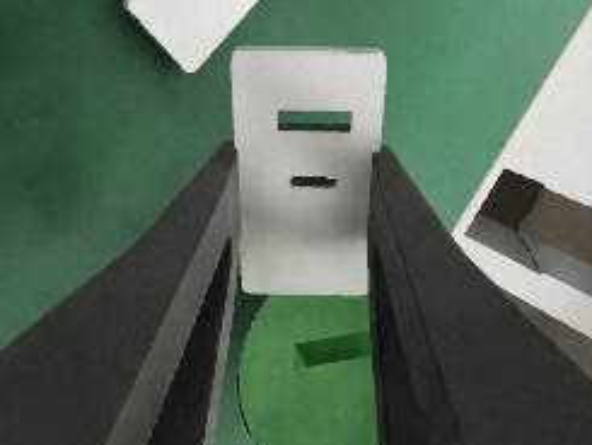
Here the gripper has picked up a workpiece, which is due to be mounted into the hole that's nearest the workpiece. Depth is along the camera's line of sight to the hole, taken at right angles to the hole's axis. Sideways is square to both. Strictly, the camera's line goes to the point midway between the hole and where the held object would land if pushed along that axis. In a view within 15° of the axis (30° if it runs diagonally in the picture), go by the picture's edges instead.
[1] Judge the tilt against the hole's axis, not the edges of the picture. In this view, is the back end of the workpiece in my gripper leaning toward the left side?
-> No
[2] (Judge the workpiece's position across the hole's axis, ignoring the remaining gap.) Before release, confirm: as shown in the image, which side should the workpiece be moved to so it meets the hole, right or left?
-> Right
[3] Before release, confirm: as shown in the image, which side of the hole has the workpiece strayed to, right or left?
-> Left
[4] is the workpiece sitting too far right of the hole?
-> no
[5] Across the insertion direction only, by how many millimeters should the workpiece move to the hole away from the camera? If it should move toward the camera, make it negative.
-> -1.9 mm
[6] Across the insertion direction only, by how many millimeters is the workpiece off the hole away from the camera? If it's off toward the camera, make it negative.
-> +1.9 mm
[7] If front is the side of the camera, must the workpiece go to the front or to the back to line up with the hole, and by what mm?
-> To the front, 1.9 mm.
